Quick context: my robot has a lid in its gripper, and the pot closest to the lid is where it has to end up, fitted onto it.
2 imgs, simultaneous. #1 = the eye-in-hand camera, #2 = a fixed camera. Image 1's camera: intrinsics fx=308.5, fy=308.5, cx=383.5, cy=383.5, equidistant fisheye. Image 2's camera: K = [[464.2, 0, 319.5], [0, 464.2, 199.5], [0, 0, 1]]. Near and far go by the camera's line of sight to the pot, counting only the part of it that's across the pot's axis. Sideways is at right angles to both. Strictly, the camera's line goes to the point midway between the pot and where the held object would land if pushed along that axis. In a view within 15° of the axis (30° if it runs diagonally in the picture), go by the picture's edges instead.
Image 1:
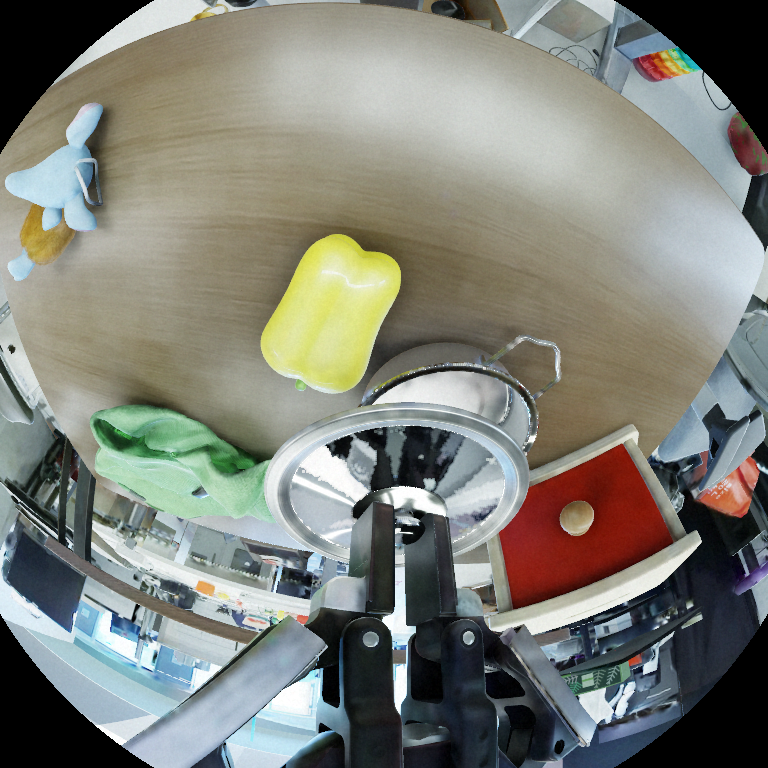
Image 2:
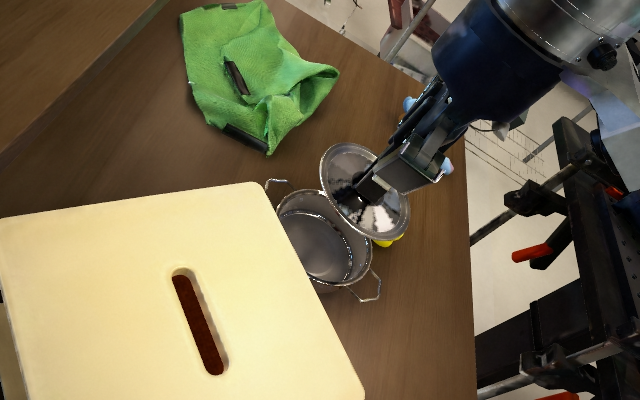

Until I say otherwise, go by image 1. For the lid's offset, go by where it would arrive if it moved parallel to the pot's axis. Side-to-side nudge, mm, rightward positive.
22 mm
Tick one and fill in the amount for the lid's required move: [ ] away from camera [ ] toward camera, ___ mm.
Away from camera, 19 mm
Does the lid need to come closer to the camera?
No.
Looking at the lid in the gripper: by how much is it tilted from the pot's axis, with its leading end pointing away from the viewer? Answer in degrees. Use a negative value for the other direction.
5
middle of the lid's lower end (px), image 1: (398, 506)
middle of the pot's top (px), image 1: (445, 446)
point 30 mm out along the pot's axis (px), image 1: (452, 496)
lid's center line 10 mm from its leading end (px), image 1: (399, 529)
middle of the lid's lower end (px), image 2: (365, 191)
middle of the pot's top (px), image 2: (325, 234)
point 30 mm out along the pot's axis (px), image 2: (342, 216)
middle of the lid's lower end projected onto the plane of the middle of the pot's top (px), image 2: (340, 217)
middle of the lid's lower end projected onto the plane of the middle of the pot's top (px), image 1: (398, 424)
